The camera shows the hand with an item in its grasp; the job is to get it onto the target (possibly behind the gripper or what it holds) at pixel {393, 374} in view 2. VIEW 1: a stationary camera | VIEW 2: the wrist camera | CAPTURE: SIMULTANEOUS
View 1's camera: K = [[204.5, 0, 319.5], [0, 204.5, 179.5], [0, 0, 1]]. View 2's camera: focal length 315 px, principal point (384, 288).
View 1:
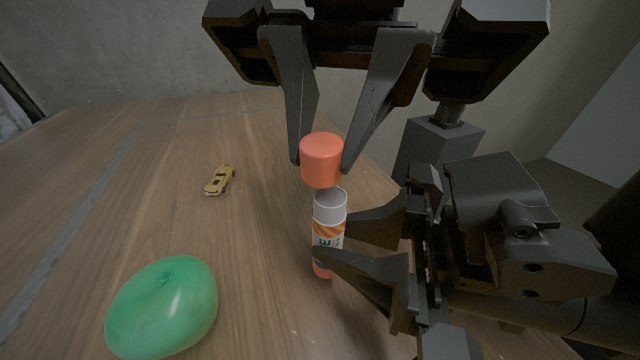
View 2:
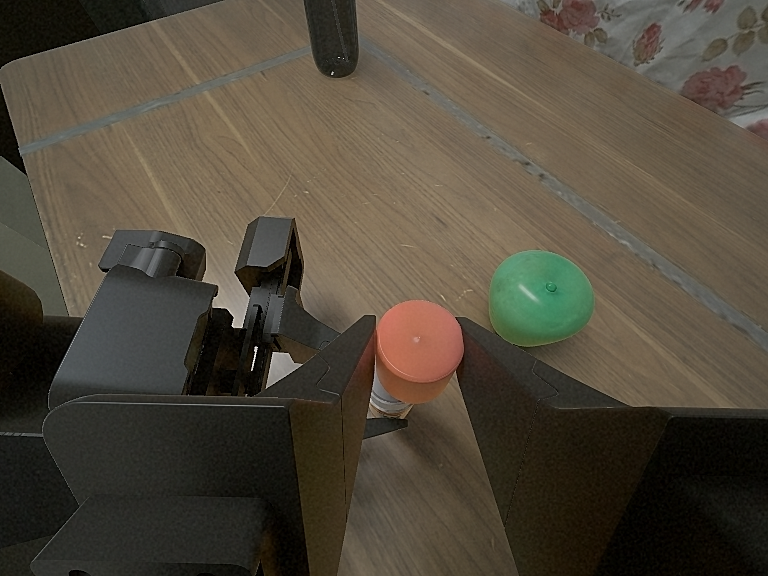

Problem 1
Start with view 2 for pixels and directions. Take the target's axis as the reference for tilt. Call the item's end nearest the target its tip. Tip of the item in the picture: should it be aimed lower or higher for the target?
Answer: higher
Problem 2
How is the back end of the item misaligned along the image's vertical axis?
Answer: Tilted up
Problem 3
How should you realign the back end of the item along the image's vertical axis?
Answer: Tilt it down
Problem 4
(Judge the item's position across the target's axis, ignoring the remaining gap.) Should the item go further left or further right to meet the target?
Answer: left
